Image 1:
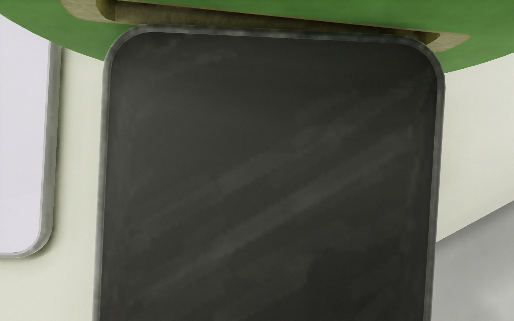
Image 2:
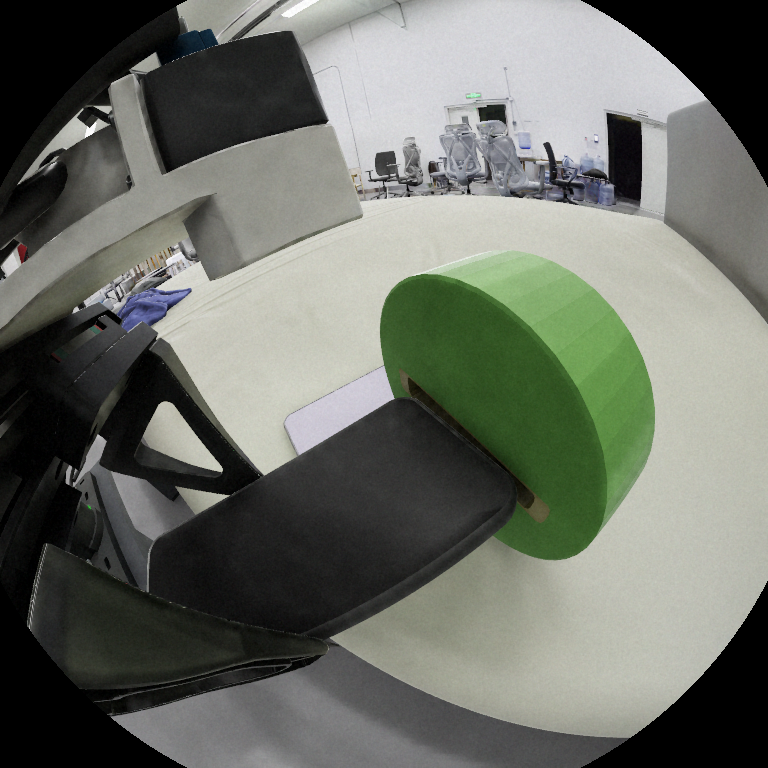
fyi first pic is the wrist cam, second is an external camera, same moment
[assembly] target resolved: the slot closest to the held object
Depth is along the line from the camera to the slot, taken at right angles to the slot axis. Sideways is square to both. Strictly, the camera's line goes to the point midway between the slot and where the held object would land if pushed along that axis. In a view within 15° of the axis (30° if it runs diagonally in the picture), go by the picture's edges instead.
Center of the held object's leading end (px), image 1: [275, 32]
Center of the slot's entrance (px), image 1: [274, 27]
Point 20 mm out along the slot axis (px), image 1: [271, 114]
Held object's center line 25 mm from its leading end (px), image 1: [269, 141]
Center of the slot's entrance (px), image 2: [462, 436]
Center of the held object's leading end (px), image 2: [460, 438]
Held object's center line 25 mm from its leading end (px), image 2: [407, 474]
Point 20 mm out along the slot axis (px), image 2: [420, 463]
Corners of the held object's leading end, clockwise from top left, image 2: [414, 393], [519, 479], [518, 494], [419, 409]
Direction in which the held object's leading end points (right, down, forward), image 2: [0.84, -0.49, 0.23]
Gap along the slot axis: 1.2 mm
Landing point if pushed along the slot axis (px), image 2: [462, 436]
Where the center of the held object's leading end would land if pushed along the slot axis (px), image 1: [275, 26]
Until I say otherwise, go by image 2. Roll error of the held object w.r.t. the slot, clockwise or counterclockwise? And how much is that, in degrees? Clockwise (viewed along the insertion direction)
9° counterclockwise
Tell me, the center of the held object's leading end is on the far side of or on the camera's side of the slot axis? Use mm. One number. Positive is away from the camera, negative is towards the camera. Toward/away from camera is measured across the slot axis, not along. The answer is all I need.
-0.2
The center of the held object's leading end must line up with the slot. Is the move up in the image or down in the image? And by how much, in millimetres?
0.1 mm up
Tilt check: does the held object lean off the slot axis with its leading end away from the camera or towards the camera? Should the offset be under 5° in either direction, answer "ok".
ok
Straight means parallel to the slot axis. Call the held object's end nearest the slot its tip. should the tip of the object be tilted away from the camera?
yes
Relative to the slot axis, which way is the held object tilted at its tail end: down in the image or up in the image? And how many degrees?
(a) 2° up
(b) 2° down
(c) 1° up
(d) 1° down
b
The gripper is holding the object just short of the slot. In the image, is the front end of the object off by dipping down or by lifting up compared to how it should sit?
up
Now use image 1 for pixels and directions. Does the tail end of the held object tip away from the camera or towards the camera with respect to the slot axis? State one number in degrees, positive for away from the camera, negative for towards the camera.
4
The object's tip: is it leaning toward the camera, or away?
toward
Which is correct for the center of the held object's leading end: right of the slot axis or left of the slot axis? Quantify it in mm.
0.2 mm right
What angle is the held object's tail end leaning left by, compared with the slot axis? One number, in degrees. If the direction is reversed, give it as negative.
1
